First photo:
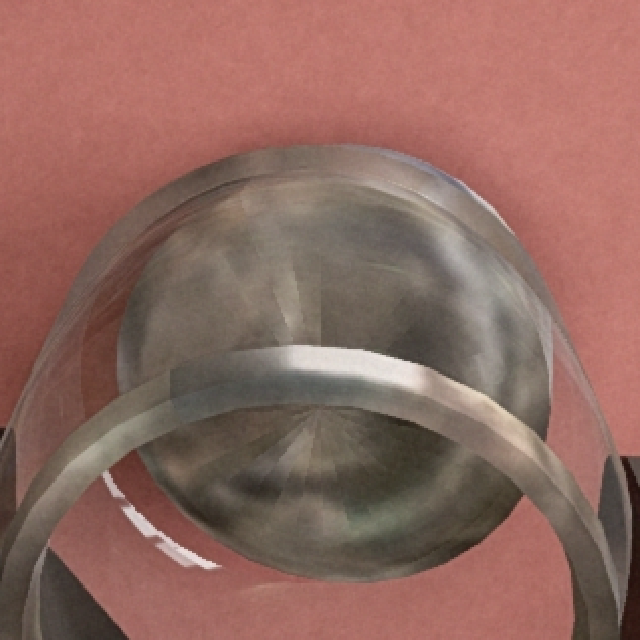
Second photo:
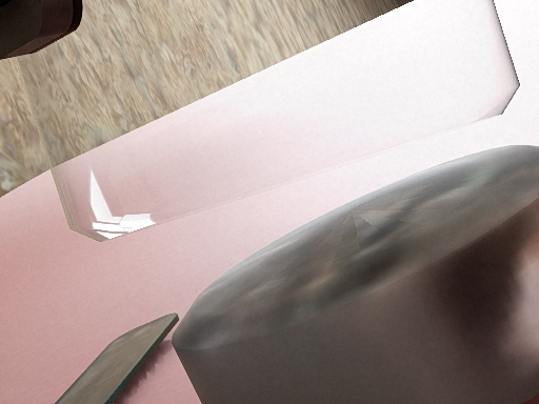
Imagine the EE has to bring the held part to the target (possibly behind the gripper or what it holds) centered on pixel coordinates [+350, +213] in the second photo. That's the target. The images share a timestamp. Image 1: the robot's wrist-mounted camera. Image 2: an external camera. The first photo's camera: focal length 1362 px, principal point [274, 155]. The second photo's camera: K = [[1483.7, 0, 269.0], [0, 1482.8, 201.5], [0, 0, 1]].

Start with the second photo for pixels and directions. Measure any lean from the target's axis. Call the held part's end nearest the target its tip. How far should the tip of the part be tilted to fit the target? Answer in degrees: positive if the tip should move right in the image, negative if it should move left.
+8°
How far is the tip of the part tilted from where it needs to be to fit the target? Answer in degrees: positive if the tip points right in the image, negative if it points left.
-8°
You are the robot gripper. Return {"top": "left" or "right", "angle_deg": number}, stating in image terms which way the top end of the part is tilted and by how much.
{"top": "right", "angle_deg": 8}
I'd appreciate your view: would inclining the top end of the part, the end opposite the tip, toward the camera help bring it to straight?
Yes
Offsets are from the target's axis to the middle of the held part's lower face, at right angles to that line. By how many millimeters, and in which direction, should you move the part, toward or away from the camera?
6 mm toward the camera
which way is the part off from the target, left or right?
left
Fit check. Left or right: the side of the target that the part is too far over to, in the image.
Left
